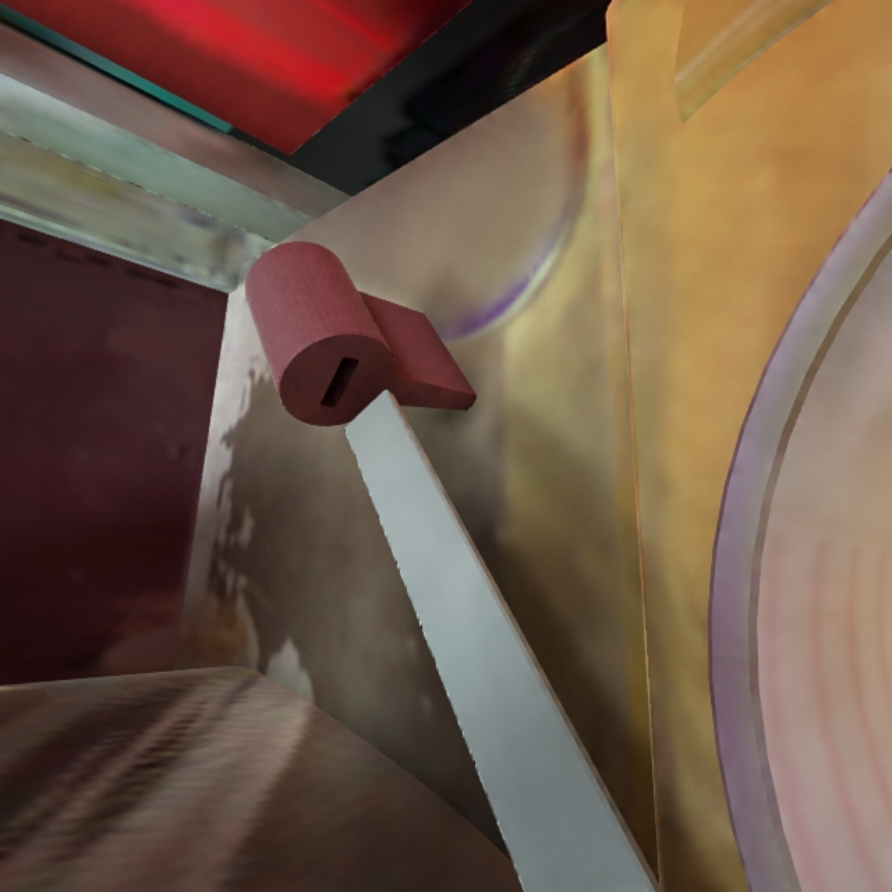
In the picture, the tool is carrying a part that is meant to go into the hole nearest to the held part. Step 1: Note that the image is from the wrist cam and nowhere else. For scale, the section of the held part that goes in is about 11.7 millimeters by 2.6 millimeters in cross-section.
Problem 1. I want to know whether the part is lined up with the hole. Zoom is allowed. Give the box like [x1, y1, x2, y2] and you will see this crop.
[240, 290, 550, 600]
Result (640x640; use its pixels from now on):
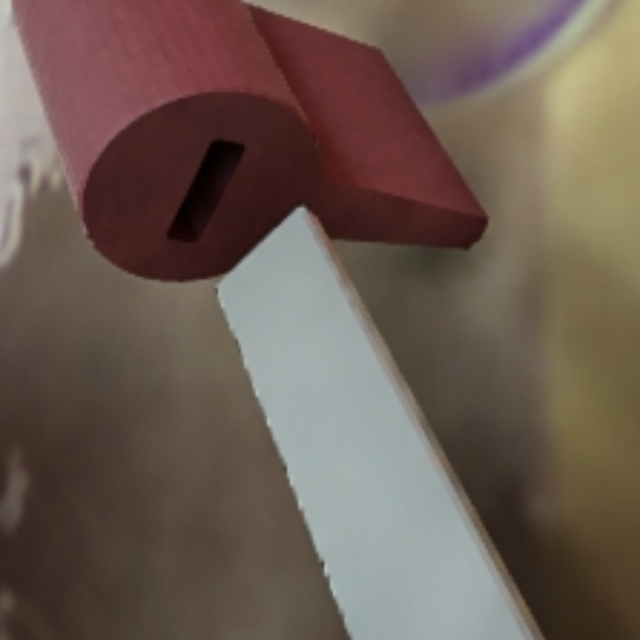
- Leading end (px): [265, 251]
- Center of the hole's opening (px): [205, 192]
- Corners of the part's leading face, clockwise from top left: [212, 286], [300, 202], [318, 217], [231, 299]
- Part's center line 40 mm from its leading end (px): [403, 556]
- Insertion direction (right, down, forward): [-0.39, -0.70, 0.60]
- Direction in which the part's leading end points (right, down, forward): [-0.34, -0.57, 0.75]
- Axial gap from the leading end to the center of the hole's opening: 1.06 cm
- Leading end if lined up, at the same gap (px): [236, 264]
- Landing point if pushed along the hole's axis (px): [232, 180]
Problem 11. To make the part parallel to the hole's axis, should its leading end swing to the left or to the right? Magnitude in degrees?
0°
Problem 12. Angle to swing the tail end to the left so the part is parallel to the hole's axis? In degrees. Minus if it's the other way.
0
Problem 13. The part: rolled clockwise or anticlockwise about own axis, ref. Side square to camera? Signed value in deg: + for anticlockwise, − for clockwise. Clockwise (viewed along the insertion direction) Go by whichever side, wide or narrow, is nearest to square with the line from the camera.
23
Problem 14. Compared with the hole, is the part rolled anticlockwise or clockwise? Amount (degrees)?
Clockwise, 24°
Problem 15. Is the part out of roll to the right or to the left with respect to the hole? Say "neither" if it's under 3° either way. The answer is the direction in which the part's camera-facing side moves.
Right
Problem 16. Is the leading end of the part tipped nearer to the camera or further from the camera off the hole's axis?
Further
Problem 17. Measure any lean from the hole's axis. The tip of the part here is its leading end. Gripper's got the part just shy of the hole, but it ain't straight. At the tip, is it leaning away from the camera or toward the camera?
Away
